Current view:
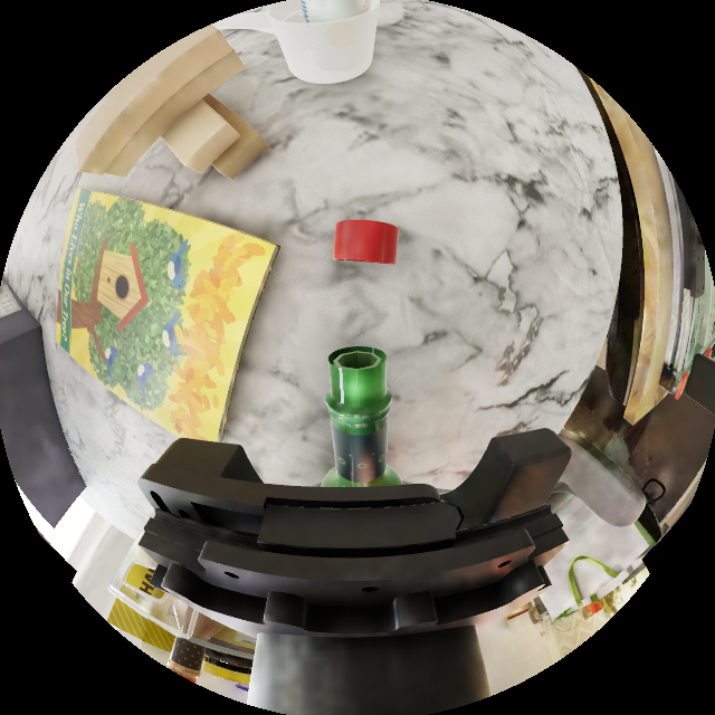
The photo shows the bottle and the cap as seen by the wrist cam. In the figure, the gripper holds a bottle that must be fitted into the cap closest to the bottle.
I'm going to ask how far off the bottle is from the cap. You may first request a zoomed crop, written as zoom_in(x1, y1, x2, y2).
zoom_in(180, 180, 570, 570)
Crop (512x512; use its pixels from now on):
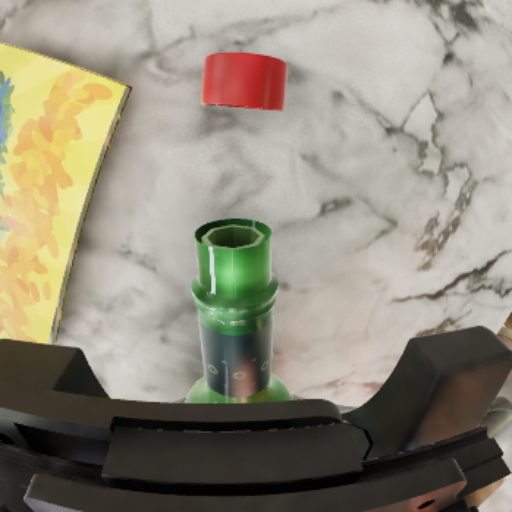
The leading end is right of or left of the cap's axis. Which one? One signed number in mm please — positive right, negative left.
+0.3
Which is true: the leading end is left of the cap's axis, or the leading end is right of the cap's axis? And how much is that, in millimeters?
0.3 mm right
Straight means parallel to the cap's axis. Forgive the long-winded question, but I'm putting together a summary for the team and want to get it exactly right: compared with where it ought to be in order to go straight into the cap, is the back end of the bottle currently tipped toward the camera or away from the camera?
Away
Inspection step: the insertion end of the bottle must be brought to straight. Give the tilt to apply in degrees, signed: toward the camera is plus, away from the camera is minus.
-2.4°
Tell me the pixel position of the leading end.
(232, 232)
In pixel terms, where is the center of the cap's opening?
(242, 106)
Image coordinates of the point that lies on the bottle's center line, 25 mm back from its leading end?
(235, 303)
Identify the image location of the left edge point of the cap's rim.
(202, 104)
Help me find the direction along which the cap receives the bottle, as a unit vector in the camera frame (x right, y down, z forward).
[0.08, -0.93, -0.36]
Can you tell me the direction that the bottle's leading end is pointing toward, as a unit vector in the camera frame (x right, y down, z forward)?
[-0.03, -0.92, -0.39]
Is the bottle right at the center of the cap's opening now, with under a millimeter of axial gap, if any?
No
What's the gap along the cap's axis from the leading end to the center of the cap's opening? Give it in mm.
35.6 mm
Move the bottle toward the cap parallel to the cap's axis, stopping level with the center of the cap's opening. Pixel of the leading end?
(243, 106)
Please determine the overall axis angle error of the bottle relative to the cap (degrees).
6.8
